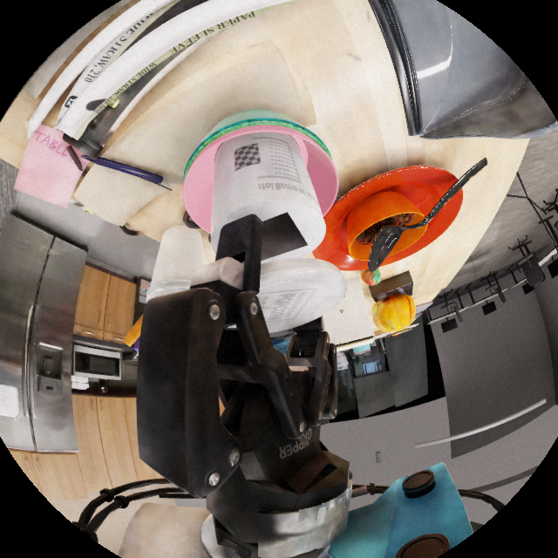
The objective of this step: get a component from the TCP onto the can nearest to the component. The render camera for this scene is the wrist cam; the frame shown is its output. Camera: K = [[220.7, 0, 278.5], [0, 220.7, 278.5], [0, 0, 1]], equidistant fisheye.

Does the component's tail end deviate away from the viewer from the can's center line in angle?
no
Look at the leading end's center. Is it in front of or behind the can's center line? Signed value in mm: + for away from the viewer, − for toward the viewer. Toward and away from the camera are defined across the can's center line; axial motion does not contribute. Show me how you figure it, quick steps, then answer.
Leading end at (277, 299), can at (269, 241)
Gap along the axis ≈ 38.5 mm
Pushed straight on, it lands at (268, 242)
Its miss has a component of 1.0 px away from the viewer
Scale that way ≈ 0.86 px/mm
Offset = 1.0 / 0.86 = 1.2 mm
Answer: 1.2
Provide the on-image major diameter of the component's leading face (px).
136
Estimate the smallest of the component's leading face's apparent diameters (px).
61
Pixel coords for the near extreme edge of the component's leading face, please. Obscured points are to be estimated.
(270, 260)
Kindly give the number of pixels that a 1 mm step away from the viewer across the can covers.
0.9
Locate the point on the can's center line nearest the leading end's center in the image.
(278, 298)
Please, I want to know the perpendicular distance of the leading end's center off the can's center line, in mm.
1.3
